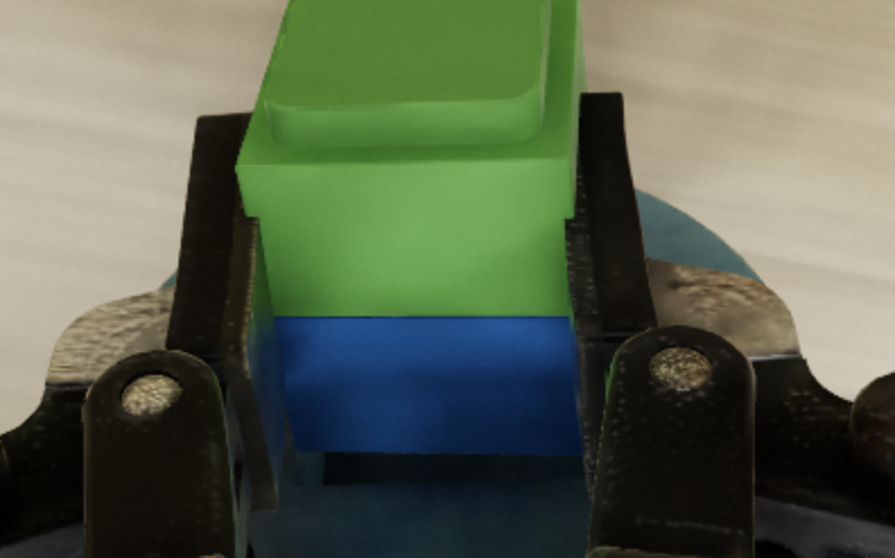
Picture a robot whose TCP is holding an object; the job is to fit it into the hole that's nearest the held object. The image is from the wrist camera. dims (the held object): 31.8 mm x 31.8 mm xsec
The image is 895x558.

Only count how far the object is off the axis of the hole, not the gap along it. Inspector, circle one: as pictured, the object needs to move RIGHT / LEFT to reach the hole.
Left
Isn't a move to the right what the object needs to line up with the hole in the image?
No
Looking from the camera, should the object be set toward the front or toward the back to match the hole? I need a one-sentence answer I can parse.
It should be set toward the back.
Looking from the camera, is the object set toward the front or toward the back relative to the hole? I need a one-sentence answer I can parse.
It is set toward the front.
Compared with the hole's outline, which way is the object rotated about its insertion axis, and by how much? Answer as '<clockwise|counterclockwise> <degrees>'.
clockwise 4
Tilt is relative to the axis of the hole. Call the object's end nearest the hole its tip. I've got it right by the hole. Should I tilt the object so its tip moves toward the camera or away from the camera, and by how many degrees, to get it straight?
Tip away from the camera, 2°
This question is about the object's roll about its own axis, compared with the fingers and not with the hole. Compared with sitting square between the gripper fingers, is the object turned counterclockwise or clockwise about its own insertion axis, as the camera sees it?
Clockwise
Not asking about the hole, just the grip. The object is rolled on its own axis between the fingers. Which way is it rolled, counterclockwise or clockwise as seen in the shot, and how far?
Clockwise, 6°
